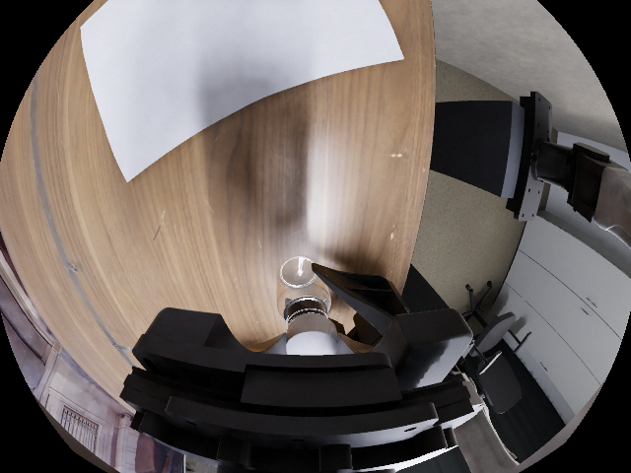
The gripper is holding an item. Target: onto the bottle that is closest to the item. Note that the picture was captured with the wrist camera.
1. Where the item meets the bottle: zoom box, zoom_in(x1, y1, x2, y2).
zoom_in(250, 290, 350, 390)
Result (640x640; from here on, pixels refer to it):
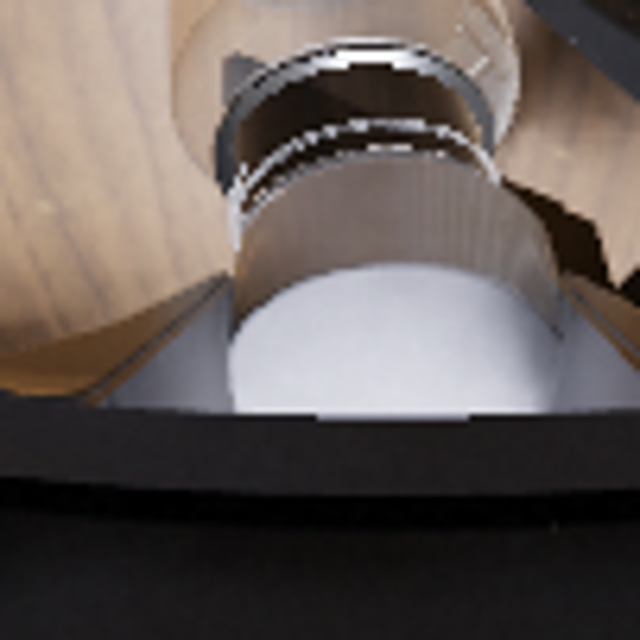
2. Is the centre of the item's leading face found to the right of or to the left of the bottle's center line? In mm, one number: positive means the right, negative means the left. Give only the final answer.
3
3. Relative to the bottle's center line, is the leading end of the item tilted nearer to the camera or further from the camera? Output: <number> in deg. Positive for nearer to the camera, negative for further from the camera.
-9
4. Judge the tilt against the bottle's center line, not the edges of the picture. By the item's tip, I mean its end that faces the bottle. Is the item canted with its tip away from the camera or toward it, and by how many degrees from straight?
Tip away from the camera, 9°
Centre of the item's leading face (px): (401, 276)
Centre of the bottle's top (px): (374, 250)
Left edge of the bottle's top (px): (236, 273)
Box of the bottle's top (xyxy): [236, 157, 509, 331]
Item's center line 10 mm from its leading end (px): (402, 335)
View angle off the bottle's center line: 50°
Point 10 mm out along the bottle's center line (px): (386, 314)
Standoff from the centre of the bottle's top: 4 mm
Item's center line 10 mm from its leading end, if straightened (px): (415, 341)
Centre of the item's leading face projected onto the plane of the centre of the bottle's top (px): (396, 248)
